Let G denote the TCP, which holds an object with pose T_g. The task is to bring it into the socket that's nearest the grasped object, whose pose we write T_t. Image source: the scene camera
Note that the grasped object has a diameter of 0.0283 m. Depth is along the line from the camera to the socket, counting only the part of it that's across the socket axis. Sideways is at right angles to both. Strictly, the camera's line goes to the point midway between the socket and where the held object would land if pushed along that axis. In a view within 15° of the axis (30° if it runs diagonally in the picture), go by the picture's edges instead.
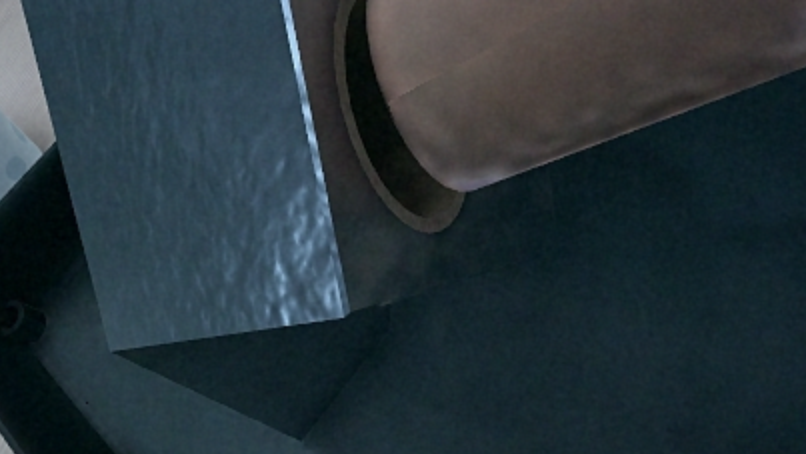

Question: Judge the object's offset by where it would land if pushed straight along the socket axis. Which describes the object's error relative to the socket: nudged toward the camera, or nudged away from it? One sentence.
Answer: It's nudged toward the camera.
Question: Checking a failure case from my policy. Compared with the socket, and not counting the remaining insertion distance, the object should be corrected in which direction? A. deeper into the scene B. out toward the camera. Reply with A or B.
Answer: A
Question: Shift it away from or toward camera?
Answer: Away
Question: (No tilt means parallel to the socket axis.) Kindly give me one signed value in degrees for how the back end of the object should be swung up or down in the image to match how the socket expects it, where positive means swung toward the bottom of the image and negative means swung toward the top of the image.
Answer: +5°
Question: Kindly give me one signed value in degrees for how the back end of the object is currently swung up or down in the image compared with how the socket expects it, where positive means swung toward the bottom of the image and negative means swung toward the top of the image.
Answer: -5°
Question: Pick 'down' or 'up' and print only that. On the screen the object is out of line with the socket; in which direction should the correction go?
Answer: down
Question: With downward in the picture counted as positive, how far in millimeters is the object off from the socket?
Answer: -2 mm
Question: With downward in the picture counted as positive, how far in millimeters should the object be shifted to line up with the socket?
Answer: +2 mm
